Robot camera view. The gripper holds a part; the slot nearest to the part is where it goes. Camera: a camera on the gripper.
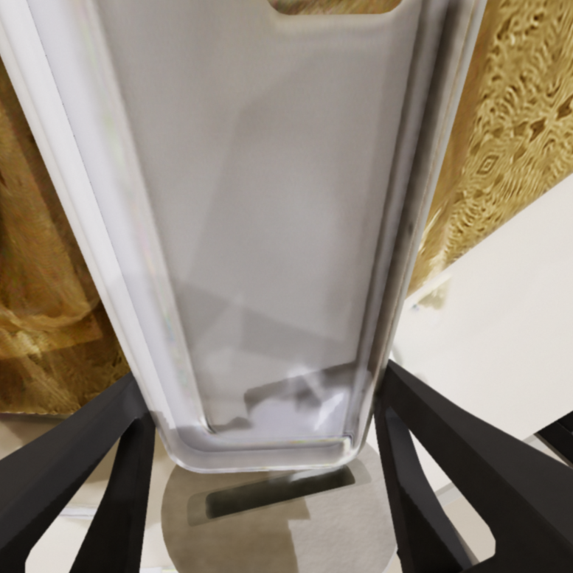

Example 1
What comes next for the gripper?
Turn the part 13° counterclockwise, as seen from its back end. Move the part 6 mm right and 9 mm away from the camera. Then guide it straight in.
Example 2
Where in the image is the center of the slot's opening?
(281, 488)
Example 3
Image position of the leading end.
(268, 462)
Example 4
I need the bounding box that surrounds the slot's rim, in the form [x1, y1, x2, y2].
[203, 462, 357, 519]
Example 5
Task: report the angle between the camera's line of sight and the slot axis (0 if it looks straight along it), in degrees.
33°
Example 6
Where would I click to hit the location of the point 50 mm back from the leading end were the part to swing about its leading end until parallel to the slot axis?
(264, 355)
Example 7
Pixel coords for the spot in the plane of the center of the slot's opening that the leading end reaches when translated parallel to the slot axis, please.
(269, 504)
